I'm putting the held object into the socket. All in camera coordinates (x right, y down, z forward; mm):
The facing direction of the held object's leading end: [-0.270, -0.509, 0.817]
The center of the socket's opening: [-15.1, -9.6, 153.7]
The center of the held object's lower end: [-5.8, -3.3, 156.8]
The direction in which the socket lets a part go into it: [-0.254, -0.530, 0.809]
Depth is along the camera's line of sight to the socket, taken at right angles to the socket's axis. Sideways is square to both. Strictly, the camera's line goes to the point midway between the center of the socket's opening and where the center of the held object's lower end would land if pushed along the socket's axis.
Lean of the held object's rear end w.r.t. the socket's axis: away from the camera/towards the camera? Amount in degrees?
1 degree towards
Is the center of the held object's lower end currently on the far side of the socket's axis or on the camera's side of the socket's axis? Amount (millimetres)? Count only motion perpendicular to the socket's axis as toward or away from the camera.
9.2 mm to the far side
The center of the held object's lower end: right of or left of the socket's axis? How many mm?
6.4 mm right
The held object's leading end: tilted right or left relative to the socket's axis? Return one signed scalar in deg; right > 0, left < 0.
-1
